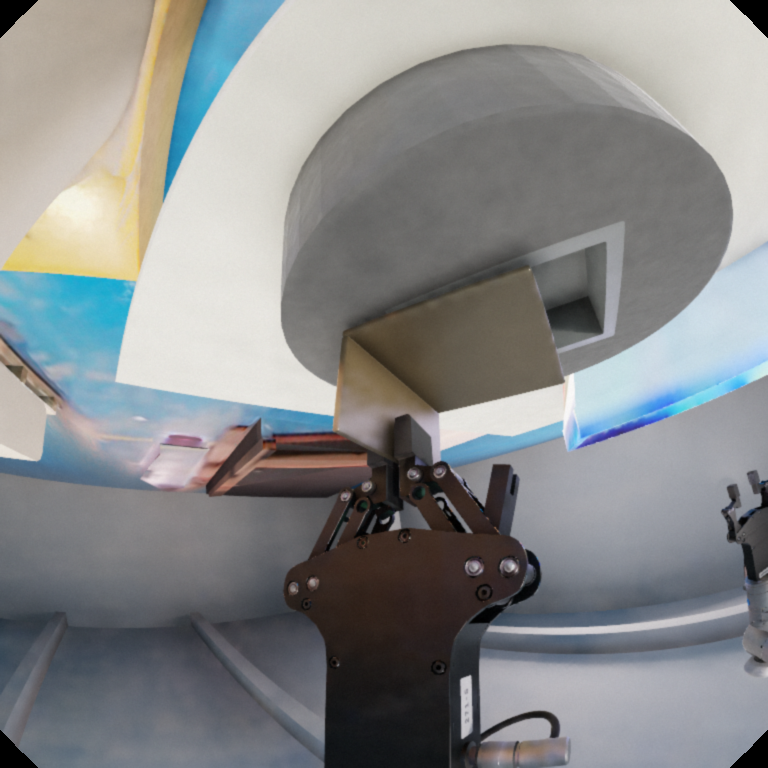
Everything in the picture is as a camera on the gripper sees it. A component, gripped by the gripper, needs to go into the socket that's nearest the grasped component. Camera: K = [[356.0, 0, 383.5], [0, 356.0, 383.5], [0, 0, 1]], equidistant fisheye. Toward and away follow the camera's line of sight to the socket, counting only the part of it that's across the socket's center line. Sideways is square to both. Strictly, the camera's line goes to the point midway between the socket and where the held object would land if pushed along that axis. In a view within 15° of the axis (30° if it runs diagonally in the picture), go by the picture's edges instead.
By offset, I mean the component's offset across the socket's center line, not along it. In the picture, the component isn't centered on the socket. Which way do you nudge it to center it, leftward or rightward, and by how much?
Rightward, 28 mm
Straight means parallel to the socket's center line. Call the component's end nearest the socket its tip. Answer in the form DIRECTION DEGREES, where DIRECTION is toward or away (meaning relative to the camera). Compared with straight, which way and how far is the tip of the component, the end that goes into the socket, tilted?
away 11
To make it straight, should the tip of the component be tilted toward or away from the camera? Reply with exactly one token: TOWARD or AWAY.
TOWARD
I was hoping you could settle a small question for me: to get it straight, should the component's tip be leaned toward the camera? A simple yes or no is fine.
Yes
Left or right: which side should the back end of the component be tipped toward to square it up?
Right
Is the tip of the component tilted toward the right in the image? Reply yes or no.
yes
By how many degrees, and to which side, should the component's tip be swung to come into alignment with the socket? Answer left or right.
5 degrees, left
